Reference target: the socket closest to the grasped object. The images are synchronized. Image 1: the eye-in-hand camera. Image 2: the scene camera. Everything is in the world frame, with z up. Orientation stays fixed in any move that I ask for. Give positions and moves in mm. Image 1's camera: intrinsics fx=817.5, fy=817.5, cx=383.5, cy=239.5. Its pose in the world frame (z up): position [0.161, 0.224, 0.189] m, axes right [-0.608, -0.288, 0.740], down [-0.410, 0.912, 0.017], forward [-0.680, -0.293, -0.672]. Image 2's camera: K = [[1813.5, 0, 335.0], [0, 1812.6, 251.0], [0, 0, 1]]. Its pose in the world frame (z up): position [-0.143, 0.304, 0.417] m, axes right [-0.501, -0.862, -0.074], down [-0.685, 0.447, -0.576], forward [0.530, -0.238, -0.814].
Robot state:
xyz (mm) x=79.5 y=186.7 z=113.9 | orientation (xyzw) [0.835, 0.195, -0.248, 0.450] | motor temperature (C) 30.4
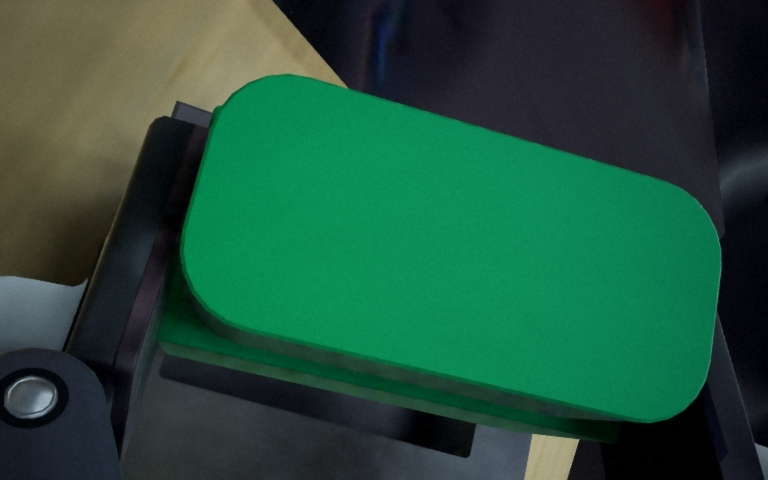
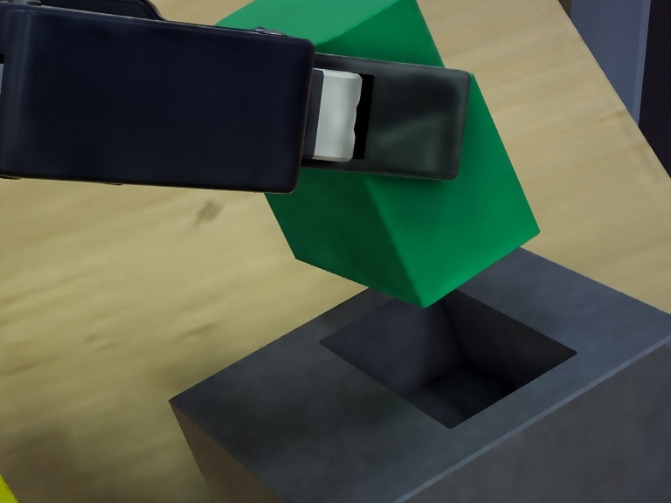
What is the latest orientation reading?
[0.835, 0.195, -0.248, 0.450]
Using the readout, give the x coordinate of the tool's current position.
79.5 mm
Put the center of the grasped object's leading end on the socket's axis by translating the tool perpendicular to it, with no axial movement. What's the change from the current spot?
x=-2.3 y=2.6 z=1.5
